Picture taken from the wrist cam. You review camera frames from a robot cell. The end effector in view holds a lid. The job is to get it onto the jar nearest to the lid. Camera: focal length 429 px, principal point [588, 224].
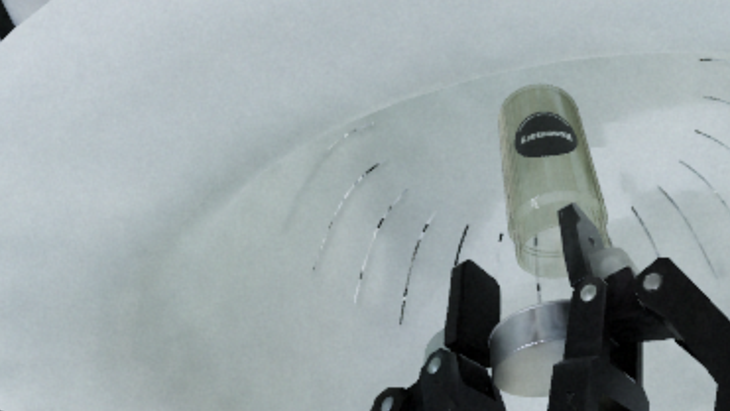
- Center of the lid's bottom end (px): [553, 334]
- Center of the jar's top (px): [563, 252]
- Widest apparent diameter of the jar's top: 95 px
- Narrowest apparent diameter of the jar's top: 54 px
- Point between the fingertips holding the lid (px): [526, 245]
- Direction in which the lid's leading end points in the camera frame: [-0.20, -0.72, 0.66]
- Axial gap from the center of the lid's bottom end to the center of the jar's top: 33.9 mm
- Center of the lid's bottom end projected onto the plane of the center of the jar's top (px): [541, 256]
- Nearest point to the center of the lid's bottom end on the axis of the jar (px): [578, 329]
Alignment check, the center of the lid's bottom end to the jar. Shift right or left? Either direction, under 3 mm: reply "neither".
Right
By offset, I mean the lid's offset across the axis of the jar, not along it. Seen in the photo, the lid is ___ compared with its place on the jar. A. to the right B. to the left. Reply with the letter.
B
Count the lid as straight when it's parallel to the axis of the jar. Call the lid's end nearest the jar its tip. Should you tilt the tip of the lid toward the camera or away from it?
toward
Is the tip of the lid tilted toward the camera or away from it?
away
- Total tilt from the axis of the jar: 4 deg
